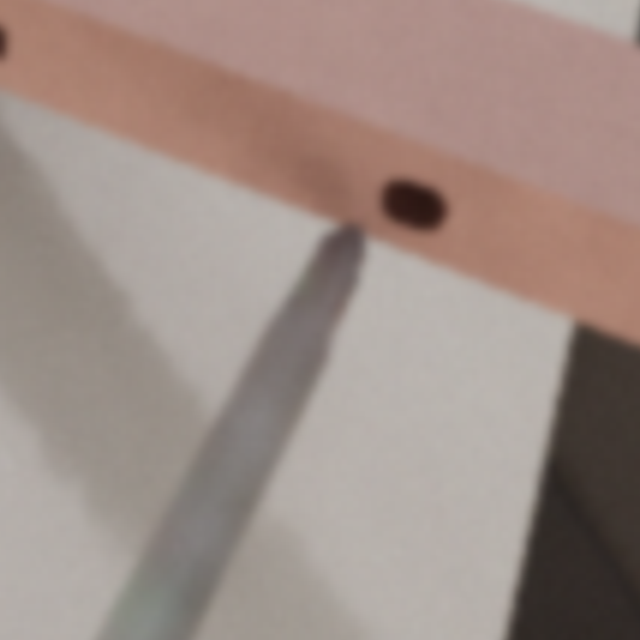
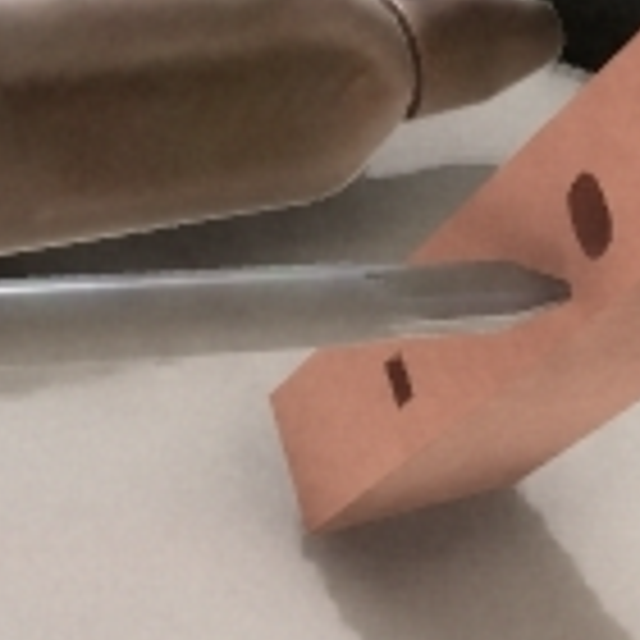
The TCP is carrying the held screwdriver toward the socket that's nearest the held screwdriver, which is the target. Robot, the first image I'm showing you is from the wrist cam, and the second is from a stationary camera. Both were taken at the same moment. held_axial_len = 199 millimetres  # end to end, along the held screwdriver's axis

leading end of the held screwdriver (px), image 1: [356, 228]
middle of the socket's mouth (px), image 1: [413, 205]
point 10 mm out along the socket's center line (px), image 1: [384, 289]
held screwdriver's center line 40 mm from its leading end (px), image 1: [183, 563]
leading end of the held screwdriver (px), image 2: [568, 292]
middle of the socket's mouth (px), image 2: [589, 215]
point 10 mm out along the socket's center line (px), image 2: [461, 239]
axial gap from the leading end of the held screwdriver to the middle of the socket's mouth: 1.3 mm
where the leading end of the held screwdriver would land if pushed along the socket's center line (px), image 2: [585, 289]
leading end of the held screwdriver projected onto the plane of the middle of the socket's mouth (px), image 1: [360, 218]
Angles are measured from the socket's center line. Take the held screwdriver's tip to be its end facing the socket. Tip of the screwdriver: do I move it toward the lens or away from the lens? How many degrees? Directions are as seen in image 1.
Toward the lens, 9°
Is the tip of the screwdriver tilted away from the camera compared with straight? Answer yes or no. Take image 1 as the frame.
yes
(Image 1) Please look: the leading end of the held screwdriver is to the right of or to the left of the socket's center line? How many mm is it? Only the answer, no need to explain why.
left, 4.1 mm
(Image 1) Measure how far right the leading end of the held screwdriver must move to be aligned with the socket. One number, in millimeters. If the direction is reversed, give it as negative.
4.1
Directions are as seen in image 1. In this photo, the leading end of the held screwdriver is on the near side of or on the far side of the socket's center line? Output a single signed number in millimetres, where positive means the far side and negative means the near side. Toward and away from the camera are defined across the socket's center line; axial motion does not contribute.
4.4
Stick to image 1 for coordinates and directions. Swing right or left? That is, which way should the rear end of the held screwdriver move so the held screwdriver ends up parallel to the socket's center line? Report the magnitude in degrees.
right, 4°
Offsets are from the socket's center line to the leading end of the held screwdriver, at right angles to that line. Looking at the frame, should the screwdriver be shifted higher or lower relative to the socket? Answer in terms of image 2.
Higher
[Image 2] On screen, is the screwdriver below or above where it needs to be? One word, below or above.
below
